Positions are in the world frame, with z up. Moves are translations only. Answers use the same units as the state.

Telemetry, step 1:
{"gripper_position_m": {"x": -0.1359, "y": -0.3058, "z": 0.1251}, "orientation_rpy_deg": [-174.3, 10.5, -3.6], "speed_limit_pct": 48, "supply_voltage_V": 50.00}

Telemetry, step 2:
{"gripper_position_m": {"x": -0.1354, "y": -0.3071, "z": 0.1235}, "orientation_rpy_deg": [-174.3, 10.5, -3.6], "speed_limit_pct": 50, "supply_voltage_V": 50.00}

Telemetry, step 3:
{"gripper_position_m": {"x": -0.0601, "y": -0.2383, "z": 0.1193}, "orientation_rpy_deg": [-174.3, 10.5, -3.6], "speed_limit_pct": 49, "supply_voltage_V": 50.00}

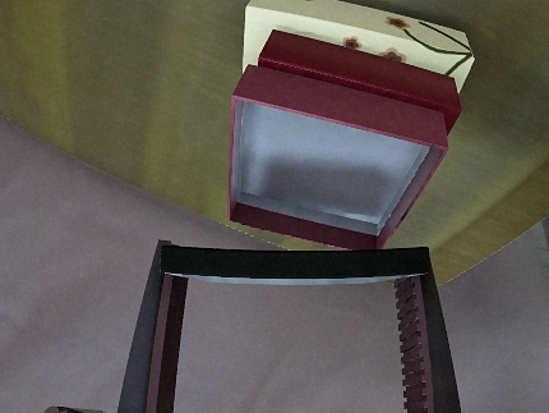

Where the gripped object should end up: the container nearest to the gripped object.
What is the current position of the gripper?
{"x": -0.0601, "y": -0.2383, "z": 0.1193}
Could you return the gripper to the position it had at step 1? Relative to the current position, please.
{"x": -0.0758, "y": -0.0675, "z": 0.0058}
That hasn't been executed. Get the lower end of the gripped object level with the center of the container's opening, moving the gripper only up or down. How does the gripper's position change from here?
{"x": 0.0000, "y": 0.0000, "z": -0.0347}
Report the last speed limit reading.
49%
